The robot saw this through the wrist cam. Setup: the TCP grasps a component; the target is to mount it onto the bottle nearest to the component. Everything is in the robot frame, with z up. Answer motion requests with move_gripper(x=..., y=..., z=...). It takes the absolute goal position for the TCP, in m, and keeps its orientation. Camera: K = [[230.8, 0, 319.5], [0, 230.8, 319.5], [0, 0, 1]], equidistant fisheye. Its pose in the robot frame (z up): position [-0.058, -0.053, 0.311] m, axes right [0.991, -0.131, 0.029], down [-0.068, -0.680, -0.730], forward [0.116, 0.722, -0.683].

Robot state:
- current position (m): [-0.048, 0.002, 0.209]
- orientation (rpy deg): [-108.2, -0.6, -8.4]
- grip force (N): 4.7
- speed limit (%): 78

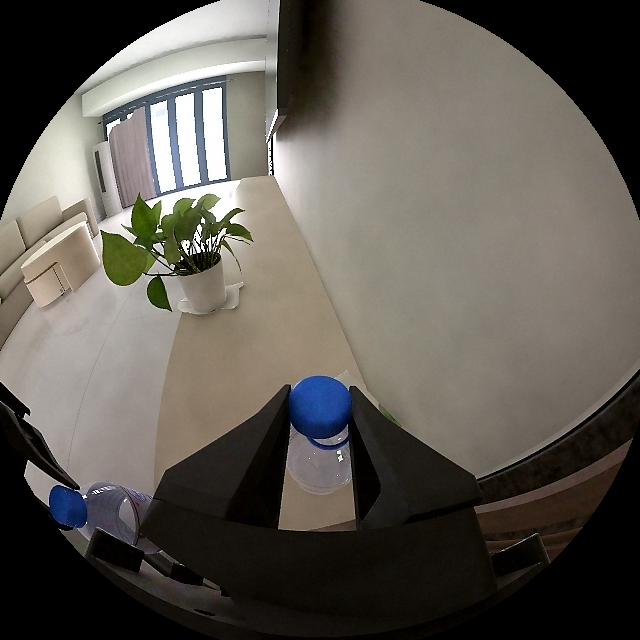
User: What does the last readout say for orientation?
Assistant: [-108.2, -0.6, -8.4]

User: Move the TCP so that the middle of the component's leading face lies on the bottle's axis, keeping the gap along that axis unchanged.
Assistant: move_gripper(x=-0.041, y=0.005, z=0.209)

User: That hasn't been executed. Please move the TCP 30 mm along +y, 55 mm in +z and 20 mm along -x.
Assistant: move_gripper(x=-0.068, y=0.032, z=0.264)
